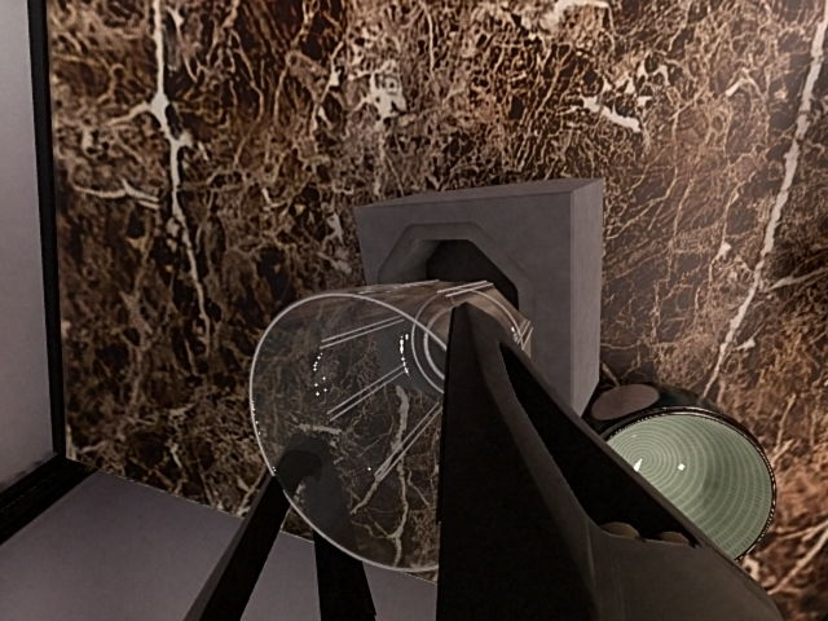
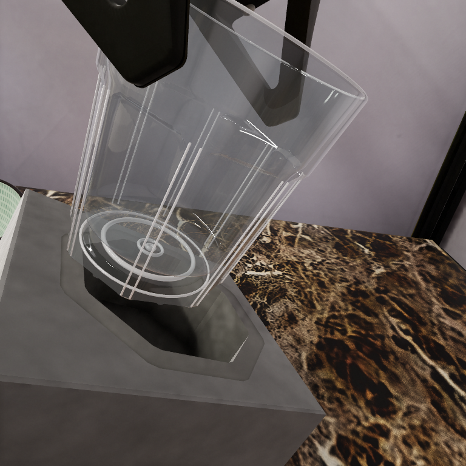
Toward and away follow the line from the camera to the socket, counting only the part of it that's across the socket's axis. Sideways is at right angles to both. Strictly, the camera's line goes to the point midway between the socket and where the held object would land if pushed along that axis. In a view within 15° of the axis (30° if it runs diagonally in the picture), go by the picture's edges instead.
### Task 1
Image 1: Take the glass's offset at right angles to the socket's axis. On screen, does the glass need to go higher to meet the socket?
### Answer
Yes
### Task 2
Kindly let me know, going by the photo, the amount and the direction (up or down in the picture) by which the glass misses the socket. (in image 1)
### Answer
Down, 17 mm
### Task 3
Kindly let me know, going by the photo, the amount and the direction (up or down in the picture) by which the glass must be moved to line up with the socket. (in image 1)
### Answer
Up, 17 mm
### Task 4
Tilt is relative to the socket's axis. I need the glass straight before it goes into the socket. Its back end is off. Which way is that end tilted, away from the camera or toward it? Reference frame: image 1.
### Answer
Toward the camera.
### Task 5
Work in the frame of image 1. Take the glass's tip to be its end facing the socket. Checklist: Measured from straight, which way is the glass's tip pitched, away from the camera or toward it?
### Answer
The tip is pitched 12° away from the camera.
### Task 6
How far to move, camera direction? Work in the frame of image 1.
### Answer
1 mm away from the camera.
